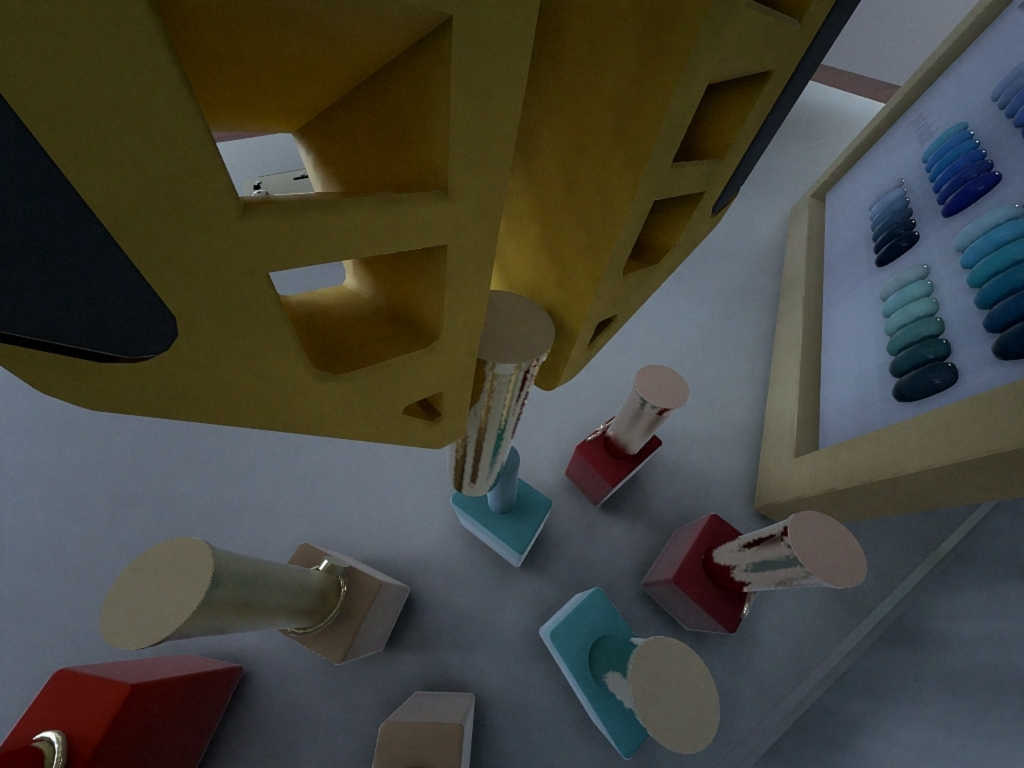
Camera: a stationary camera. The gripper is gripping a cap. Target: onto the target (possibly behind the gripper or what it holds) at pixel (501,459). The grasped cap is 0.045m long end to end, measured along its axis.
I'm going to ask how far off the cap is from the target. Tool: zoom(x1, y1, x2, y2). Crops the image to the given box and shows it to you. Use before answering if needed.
zoom(390, 370, 560, 540)
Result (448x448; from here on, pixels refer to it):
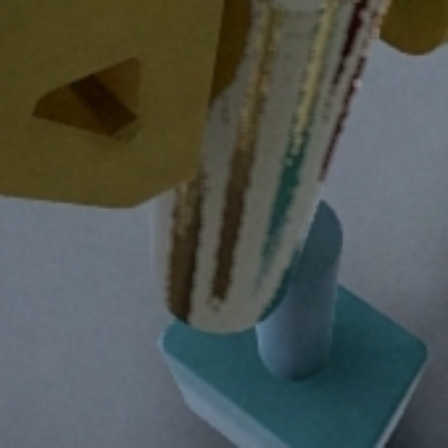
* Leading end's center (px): (222, 264)
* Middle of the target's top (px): (293, 236)
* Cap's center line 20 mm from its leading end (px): (244, 142)
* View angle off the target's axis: 21.4°
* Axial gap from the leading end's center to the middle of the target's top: 3 mm
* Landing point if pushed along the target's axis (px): (224, 276)
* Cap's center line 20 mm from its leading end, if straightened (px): (201, 165)

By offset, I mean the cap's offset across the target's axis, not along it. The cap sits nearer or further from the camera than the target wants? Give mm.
Nearer, 3 mm.

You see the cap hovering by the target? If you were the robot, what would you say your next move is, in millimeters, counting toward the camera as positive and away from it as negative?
-3 mm

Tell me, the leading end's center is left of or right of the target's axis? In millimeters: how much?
7 mm left

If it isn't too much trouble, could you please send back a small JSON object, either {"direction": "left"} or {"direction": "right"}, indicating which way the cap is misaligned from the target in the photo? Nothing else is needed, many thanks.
{"direction": "left"}

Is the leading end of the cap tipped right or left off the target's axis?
Left

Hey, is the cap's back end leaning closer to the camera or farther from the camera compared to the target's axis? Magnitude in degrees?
4.5° farther
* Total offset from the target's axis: 7 mm
